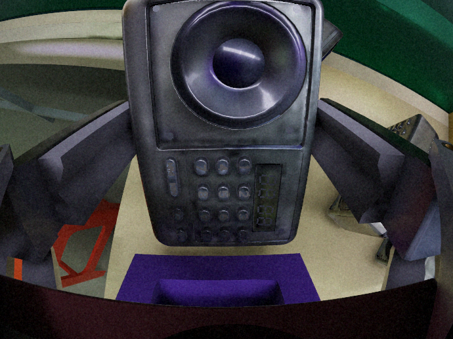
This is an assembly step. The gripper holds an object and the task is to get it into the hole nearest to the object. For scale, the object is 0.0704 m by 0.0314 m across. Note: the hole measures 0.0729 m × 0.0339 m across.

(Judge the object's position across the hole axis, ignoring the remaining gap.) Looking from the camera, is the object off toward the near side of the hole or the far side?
Far side
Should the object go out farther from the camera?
No
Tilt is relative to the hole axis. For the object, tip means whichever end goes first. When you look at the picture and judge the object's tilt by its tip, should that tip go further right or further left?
The tip should go further left.
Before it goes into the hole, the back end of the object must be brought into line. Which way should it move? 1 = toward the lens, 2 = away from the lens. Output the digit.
2
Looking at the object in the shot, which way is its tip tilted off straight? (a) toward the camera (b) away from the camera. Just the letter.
b
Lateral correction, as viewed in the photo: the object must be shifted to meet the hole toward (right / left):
Left
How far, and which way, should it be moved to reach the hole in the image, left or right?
4.8 mm left
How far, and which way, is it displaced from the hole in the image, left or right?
4.8 mm right
